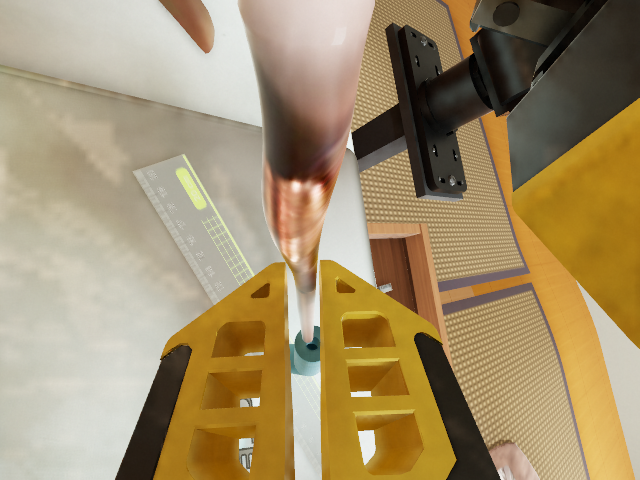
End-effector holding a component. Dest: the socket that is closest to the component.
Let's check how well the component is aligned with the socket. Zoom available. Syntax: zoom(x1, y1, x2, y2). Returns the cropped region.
zoom(250, 280, 350, 380)
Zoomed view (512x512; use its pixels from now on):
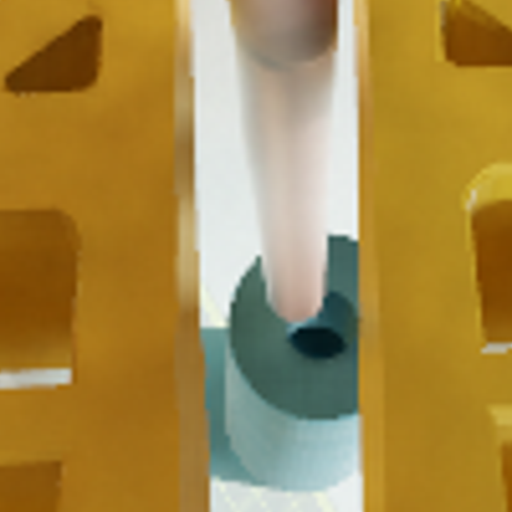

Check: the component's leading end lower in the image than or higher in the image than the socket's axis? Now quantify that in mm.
Higher, 2 mm

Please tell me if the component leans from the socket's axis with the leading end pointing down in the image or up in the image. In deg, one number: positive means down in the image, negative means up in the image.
0

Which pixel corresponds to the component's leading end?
[295, 300]

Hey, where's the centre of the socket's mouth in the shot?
[321, 323]

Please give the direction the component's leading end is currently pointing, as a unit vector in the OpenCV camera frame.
[-0.06, 0.50, 0.87]

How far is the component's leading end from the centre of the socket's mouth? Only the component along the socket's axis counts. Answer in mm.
Can't tell exactly from nearly end-on: probably 0 to 15 mm. A side view would help.

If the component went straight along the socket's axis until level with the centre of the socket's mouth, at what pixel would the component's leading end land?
[294, 303]
